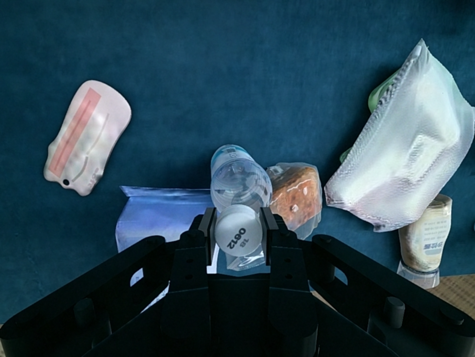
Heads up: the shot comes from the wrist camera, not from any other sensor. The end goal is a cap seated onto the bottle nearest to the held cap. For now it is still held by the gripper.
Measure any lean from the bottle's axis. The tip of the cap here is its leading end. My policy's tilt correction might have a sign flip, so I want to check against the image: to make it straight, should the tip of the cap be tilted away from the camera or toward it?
The tip should be tilted toward the camera.
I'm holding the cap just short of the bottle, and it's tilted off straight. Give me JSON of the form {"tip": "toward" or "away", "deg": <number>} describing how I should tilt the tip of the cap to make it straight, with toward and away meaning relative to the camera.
{"tip": "toward", "deg": 7}
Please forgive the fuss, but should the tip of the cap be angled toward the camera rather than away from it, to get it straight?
Yes
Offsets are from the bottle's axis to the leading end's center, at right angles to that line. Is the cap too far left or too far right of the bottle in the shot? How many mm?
Left, 11 mm
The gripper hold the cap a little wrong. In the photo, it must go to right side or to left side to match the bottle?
Right side
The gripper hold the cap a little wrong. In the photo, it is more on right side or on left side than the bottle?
Left side
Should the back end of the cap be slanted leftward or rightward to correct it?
It should be slanted rightward.
